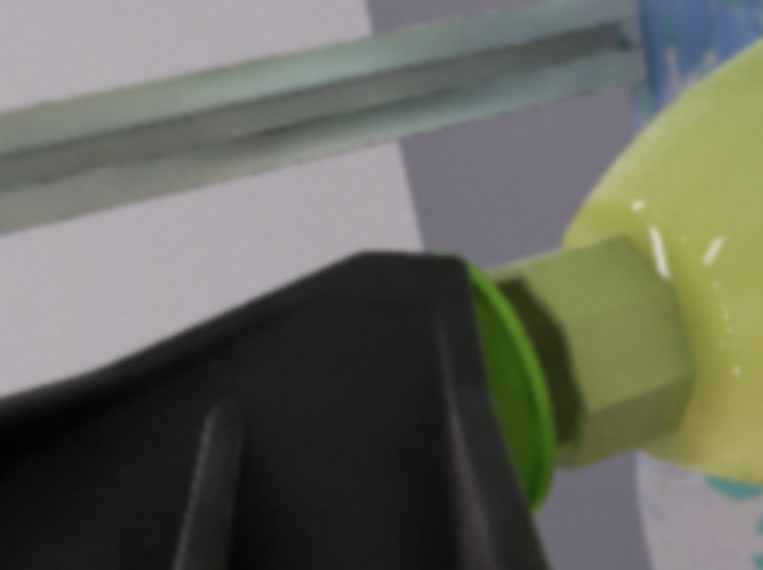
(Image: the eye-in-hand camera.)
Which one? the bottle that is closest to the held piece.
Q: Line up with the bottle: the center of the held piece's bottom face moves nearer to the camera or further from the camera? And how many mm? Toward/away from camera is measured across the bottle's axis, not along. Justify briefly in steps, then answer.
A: Leading end at [471, 388], bottle at [526, 369]
Gap along the axis ≈ 7.6 mm
Pushed straight on, it lands at [526, 369]
Its miss has a component of 0.5 px nearer to the camera
Scale that way ≈ 3.6 px/mm
Offset = 0.5 / 3.6 = 0.1 mm
So: further, 0.1 mm
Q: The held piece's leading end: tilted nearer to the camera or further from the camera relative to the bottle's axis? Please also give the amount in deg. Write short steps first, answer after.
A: If it were straight, the held piece would be seen about 67° from end-on
It's seen about 62° from end-on
Its rear end leans 67 - 62 = 5° nearer to the camera, so its leading end points further from the camera
So: further, 5°
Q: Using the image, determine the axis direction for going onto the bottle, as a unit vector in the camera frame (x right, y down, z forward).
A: [0.86, -0.27, 0.42]
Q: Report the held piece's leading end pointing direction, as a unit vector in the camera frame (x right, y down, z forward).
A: [0.83, -0.26, 0.50]
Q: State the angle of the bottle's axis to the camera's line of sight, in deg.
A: 64°
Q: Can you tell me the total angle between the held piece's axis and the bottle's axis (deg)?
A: 5°
